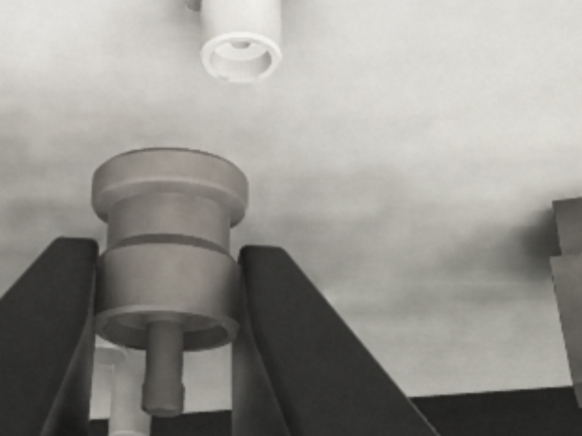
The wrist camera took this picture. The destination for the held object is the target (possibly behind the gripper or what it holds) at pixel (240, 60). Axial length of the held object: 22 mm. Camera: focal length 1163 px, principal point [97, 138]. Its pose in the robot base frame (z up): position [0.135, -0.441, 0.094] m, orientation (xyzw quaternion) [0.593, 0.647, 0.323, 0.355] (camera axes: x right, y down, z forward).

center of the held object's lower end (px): [170, 178]
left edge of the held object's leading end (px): [92, 177]
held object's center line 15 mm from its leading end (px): [165, 332]
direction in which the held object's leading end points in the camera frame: [0.06, -0.90, 0.44]
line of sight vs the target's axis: 53 deg
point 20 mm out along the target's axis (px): [238, 235]
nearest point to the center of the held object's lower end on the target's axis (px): [239, 182]
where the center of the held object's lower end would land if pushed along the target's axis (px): [176, 57]
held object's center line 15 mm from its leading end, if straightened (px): [163, 325]

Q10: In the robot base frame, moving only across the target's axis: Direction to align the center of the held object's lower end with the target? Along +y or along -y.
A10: +y

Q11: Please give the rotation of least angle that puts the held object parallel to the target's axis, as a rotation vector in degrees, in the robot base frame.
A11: [1, -7, 0]

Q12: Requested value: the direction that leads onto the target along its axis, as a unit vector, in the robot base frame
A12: [0.00, 0.00, -1.00]

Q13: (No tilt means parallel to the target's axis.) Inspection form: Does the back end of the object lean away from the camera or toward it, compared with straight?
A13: The back end leans 7° away from the camera.

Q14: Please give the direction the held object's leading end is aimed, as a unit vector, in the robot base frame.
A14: [-0.12, -0.02, -0.99]
